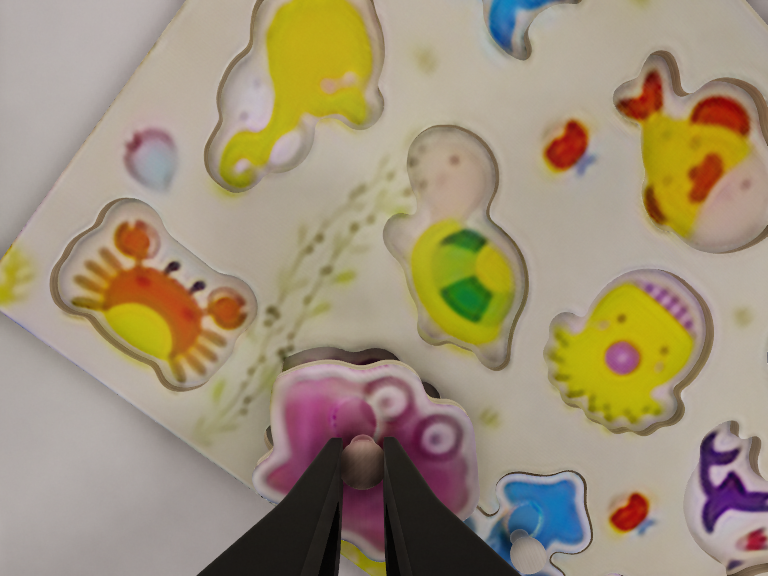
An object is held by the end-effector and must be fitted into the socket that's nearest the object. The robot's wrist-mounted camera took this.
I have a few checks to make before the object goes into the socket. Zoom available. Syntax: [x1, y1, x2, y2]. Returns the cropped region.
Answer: [180, 190, 550, 560]
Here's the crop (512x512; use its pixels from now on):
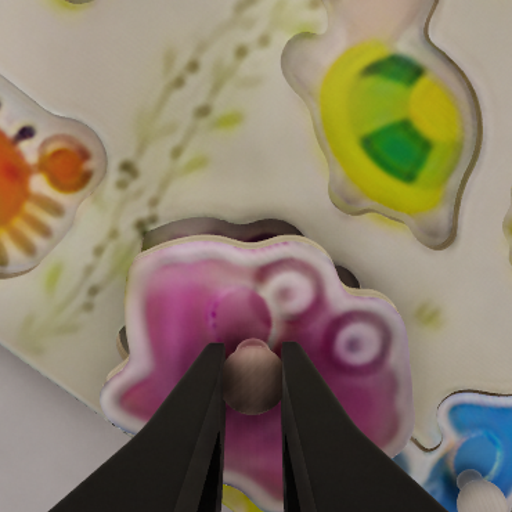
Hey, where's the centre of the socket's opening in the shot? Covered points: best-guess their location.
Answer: (249, 323)
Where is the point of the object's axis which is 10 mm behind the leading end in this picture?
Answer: (264, 391)
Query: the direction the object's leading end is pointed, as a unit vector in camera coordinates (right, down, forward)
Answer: [-0.06, -0.16, 0.99]
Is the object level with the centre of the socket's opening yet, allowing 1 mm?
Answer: No
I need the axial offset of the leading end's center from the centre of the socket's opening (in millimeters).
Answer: 27
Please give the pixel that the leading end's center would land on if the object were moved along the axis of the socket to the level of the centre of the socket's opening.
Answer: (260, 302)
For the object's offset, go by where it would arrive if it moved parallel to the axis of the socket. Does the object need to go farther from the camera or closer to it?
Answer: Farther from the camera, by 5 mm.
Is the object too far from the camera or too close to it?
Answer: Too close to the camera, by 5 mm.
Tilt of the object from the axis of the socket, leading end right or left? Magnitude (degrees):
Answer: 0°
